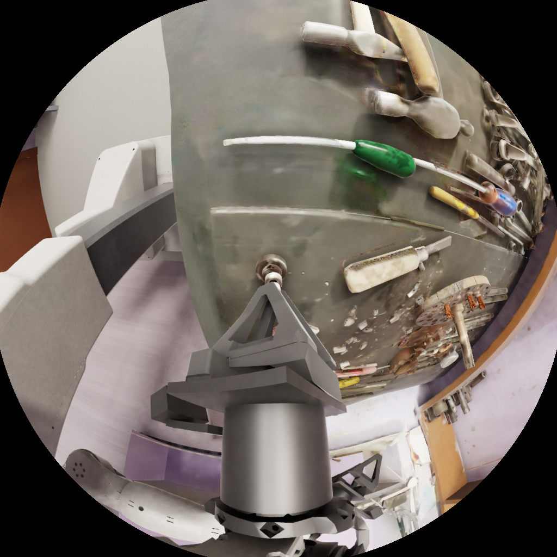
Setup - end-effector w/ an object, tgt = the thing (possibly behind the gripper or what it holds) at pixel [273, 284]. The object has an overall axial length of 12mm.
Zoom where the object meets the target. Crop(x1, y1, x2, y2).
crop(230, 240, 330, 340)
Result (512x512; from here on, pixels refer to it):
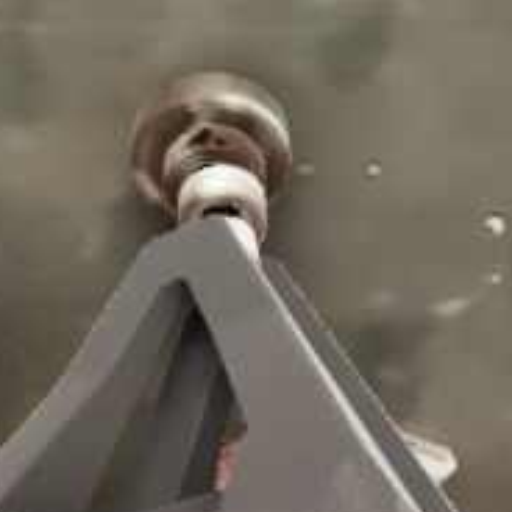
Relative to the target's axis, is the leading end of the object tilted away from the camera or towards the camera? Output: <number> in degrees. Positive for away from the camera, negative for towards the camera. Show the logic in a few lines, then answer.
Leading end at (221, 238)
10 mm back along its center line: (225, 279)
If it were straight, that would be at (222, 276)
The difference has a component of 3.1 px away from the camera
At about 4.65 px/mm, that's 3.1 / 4.65 = 0.7 mm
Its tail end leans asin(0.7 / 10) = 4° that way, so its leading end points towards the camera
Final answer: -4
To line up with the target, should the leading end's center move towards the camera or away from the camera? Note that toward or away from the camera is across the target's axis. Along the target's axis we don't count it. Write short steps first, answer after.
Leading end at (221, 238), target at (221, 228)
Gap along the axis ≈ 6.4 mm
Pushed straight on, it lands at (221, 215)
Its miss has a component of 13.2 px towards the camera
Scale that way ≈ 4.5 px/mm
Offset = 13.2 / 4.5 = 2.9 mm
Final answer: away
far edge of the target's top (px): (221, 263)
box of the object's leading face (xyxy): [188, 213, 255, 262]
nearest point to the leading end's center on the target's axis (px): (221, 251)
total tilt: 5°
